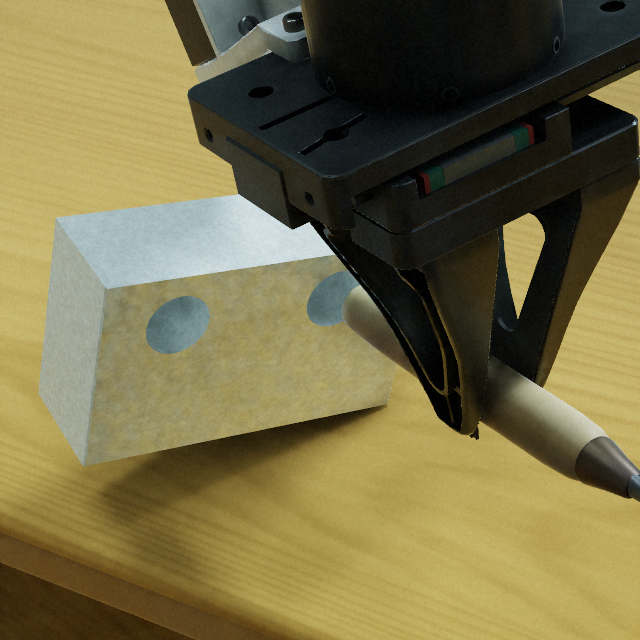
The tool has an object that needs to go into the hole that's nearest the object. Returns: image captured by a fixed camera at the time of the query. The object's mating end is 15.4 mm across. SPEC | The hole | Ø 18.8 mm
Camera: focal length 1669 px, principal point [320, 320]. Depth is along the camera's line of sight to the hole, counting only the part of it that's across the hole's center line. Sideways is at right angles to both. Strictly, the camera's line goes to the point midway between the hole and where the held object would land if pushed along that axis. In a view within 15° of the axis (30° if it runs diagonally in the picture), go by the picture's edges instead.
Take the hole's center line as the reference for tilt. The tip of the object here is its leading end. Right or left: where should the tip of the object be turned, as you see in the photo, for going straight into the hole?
right
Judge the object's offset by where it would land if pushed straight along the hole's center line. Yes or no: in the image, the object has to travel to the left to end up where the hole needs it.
Yes
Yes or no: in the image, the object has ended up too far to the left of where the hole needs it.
No
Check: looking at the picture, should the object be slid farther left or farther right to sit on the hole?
Farther left
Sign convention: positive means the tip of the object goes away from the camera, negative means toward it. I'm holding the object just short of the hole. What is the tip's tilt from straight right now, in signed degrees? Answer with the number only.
7
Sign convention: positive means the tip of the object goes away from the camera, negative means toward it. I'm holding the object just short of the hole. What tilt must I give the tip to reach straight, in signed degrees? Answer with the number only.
-7
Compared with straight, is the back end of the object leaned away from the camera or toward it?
Toward the camera
